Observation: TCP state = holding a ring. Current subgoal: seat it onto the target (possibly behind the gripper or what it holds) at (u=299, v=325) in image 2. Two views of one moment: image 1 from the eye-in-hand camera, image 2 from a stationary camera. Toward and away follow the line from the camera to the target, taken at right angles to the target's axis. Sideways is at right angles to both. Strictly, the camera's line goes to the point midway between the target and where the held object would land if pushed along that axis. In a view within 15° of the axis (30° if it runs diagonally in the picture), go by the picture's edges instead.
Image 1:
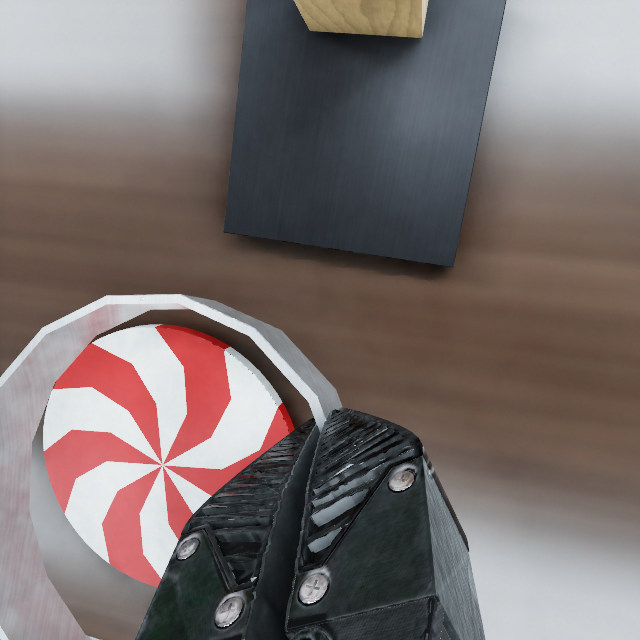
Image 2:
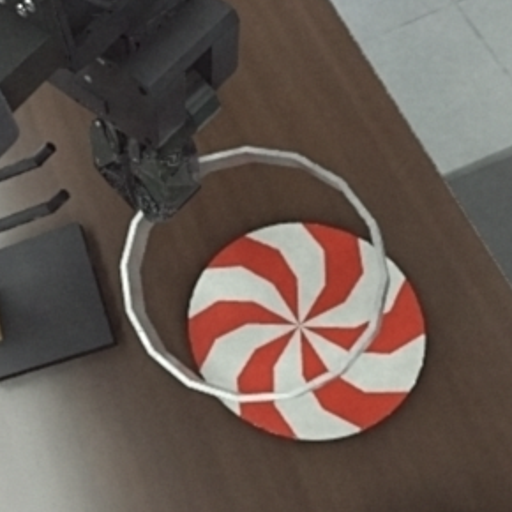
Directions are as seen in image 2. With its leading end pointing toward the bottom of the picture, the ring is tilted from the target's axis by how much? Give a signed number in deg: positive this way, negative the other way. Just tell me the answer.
-7.2
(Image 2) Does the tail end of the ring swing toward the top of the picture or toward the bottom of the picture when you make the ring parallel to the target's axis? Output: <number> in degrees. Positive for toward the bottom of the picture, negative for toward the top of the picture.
-7.2
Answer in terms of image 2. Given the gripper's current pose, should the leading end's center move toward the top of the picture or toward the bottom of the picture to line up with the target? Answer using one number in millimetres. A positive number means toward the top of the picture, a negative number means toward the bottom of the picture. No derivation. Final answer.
-24.1
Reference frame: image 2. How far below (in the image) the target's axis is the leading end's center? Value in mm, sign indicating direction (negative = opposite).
-24.1
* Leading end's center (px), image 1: (177, 491)
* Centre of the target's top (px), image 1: (162, 465)
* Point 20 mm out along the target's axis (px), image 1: (137, 486)
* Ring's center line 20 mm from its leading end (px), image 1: (142, 510)
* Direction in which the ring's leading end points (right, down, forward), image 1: [0.26, 0.05, 0.96]
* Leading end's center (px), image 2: (251, 275)
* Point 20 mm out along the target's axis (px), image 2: (299, 319)
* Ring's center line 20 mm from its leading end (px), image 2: (243, 271)
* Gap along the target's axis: 39.5 mm
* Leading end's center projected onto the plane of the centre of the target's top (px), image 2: (255, 291)
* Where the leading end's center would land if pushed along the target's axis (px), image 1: (222, 446)
